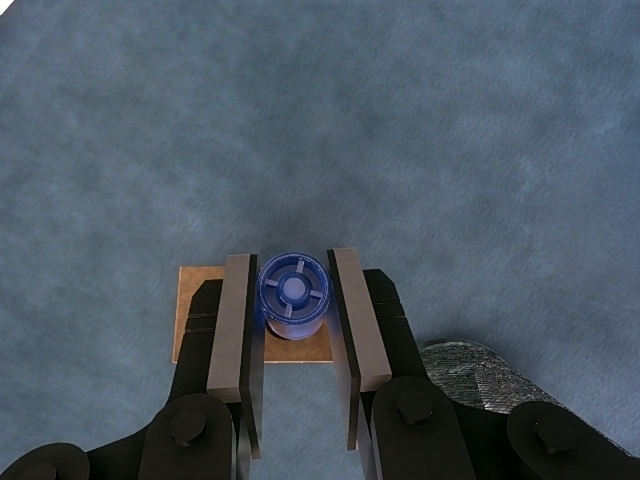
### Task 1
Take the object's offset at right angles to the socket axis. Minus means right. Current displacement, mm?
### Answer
-2.3 mm
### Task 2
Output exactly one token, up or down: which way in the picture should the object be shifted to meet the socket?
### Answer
up
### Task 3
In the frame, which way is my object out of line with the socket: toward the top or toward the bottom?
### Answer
bottom
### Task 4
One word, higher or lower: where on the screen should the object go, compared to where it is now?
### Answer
higher
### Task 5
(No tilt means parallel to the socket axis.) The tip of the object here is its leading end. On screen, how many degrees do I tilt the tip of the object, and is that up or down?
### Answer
2.2°, up
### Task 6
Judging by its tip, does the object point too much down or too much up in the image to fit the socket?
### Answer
down
